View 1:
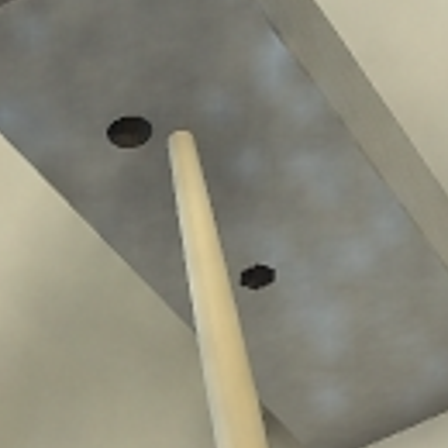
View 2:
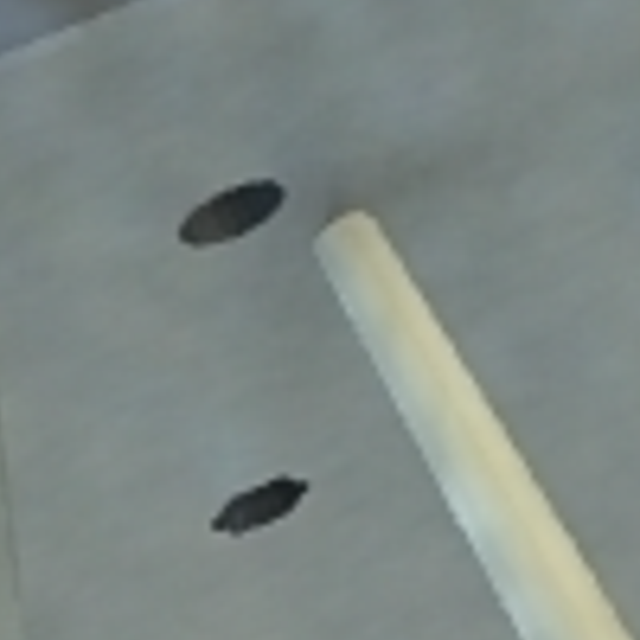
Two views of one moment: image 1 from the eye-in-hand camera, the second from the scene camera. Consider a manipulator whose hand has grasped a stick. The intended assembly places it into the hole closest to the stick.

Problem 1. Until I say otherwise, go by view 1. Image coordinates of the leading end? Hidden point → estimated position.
[180, 139]
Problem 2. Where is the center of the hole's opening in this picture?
[129, 132]
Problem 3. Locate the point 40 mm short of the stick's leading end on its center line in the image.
[227, 370]
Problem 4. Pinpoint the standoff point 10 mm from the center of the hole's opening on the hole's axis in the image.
[138, 189]
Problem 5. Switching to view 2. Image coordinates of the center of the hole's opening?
[231, 213]
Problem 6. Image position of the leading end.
[340, 229]
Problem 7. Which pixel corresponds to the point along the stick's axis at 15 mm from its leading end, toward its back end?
[475, 463]
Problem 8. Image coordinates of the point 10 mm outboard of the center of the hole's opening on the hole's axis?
[312, 383]
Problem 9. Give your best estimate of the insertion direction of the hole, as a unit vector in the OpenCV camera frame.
[-0.39, -0.83, 0.39]
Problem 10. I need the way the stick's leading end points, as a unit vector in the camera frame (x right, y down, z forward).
[-0.43, -0.77, 0.47]
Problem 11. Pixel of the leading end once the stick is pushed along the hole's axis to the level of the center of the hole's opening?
[329, 206]
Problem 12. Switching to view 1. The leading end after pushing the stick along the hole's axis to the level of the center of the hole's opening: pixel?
[178, 131]
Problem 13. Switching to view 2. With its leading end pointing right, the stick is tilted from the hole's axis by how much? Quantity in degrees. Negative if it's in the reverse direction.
-4
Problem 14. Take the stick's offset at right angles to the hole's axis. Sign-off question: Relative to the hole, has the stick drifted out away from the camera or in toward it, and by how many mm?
Out away from the camera, 4.3 mm
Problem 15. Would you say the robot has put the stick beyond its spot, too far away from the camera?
Yes
